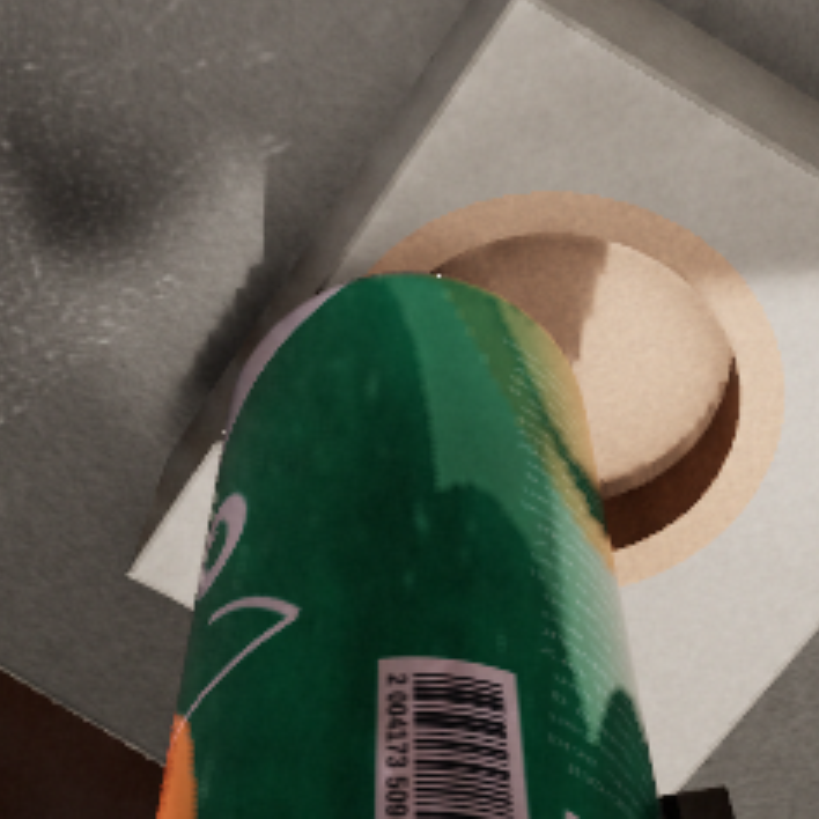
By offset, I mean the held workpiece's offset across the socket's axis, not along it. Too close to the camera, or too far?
Too far.
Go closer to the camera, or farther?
Closer.
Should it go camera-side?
Yes.
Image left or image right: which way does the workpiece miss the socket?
Image left
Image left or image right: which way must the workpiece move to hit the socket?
Image right
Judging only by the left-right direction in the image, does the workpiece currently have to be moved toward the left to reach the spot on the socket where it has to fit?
No
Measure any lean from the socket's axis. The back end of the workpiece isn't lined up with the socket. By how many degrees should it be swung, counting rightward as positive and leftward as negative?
-4°
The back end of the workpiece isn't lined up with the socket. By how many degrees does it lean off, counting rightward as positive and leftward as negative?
+4°
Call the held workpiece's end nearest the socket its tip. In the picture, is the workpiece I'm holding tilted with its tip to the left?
Yes
